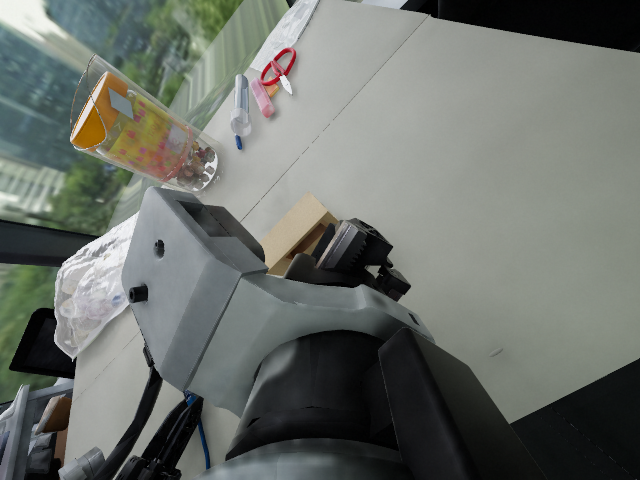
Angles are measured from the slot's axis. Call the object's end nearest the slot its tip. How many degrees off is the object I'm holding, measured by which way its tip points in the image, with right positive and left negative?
-12.1°
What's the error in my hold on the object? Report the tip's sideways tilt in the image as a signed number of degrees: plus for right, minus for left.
-12.1°
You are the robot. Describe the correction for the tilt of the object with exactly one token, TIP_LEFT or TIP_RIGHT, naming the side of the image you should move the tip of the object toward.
TIP_RIGHT
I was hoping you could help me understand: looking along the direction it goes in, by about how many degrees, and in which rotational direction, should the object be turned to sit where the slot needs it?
12.9° clockwise
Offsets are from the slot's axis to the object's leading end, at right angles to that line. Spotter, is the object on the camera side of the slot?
Yes
